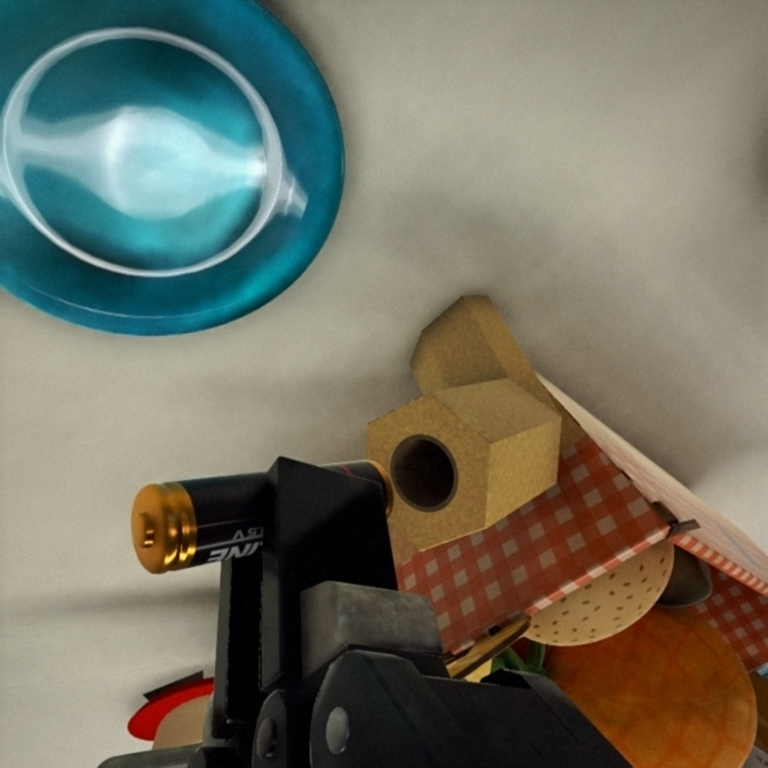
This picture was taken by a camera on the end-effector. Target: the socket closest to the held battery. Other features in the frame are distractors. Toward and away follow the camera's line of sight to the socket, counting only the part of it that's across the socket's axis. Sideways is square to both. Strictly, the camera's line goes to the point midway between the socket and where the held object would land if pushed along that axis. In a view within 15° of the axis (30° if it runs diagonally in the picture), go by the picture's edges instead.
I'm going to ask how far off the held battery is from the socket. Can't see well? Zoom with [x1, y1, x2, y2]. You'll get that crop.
[110, 310, 530, 730]
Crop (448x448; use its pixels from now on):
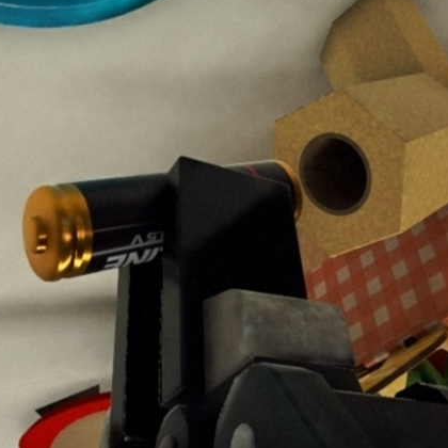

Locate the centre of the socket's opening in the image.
(334, 174)

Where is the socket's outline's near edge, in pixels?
(364, 162)

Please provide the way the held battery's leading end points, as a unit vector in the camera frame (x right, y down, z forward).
[0.72, 0.00, 0.70]

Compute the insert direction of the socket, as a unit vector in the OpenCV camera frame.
[0.54, -0.07, 0.84]

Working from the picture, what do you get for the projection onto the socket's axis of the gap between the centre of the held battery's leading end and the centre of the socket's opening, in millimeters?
28 mm

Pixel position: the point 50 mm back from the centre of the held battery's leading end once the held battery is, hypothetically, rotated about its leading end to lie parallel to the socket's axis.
(76, 275)

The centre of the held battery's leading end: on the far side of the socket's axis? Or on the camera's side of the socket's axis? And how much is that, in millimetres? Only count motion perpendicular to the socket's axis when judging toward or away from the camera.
Camera's side, 4 mm

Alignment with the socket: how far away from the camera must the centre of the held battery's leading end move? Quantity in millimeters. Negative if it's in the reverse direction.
4

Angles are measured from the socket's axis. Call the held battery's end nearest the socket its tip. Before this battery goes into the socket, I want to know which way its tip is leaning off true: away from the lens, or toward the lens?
Toward the lens

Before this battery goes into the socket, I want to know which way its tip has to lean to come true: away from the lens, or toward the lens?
Away from the lens

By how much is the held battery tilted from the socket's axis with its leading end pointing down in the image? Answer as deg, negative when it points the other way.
9
